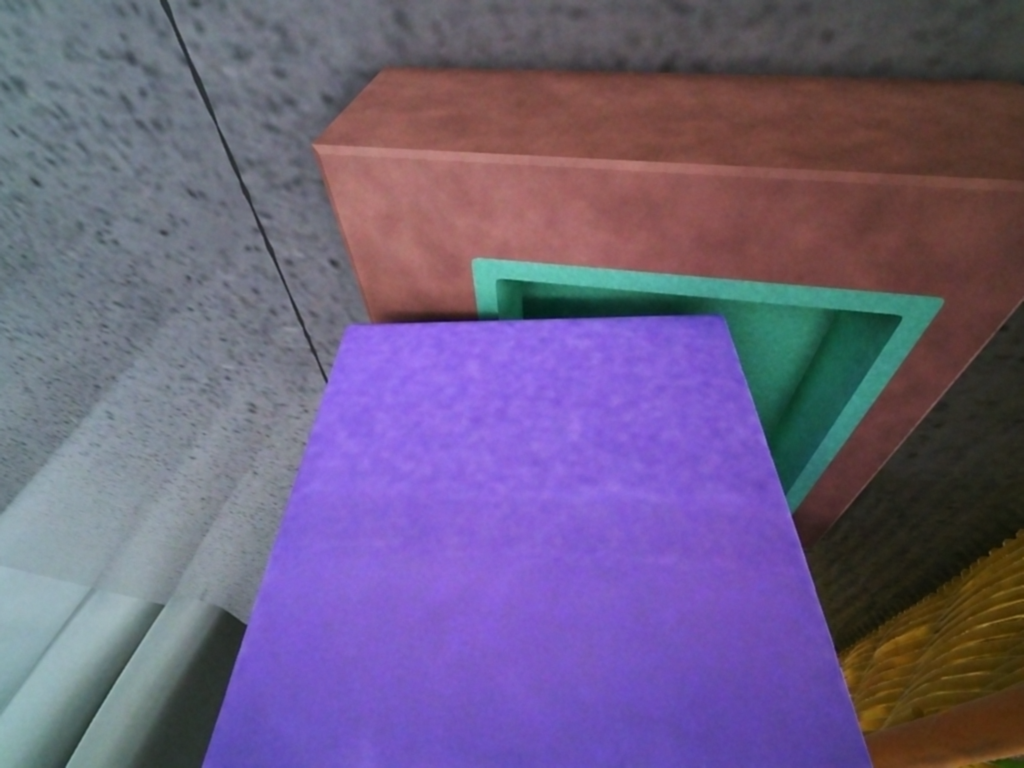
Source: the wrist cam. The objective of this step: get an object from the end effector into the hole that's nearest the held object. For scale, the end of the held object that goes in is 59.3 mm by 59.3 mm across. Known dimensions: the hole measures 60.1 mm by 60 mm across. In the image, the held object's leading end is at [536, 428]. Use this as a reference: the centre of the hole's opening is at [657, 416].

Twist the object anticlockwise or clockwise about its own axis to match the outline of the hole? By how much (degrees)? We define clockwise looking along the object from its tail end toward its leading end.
clockwise, 1°
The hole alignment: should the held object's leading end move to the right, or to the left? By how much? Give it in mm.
right, 22.7 mm
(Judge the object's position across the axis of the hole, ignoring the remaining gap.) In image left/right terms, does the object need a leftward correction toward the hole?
No
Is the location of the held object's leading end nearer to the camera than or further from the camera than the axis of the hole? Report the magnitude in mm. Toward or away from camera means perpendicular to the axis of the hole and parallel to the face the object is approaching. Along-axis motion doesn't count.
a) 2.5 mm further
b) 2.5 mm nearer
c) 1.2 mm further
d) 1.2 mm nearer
a
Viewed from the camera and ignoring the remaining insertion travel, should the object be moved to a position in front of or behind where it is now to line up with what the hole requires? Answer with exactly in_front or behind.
in_front
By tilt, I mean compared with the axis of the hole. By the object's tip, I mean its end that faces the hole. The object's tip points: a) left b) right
a
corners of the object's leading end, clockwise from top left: [344, 321], [724, 310], [666, 501], [417, 503]
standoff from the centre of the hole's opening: 5.3 mm
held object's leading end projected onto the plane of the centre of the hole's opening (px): [540, 407]
